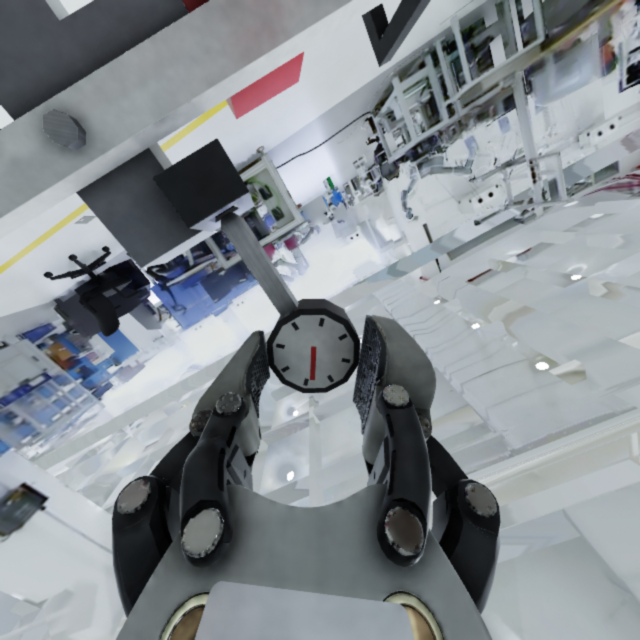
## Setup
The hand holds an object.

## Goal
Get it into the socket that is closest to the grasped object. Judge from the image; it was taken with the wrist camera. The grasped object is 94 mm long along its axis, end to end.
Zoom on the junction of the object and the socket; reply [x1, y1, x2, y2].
[160, 180, 270, 290]
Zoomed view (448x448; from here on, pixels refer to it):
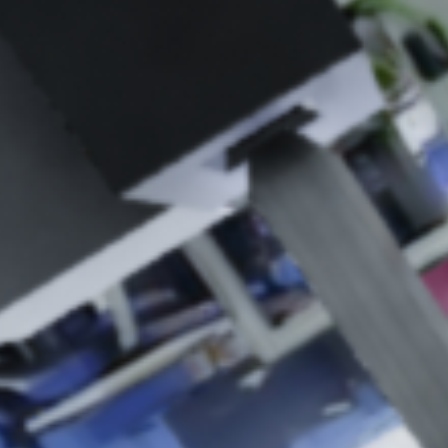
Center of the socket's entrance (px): (265, 138)
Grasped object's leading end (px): (273, 142)
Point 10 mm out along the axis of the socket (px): (320, 222)
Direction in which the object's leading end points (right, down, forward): [-0.52, -0.81, -0.26]
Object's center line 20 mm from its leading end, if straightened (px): (382, 309)
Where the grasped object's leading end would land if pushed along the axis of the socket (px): (265, 130)
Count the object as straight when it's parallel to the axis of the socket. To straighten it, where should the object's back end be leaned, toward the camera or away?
It should be leaned away from the camera.
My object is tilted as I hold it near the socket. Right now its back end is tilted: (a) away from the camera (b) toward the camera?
b
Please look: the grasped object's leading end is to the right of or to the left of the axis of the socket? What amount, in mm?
Right, 0.5 mm
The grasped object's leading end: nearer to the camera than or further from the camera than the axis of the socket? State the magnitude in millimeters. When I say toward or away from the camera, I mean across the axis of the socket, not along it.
Hard to tell from this view: somewhere between 12.0 mm nearer and 1.0 mm nearer. I'd look again from closer, or from another side.
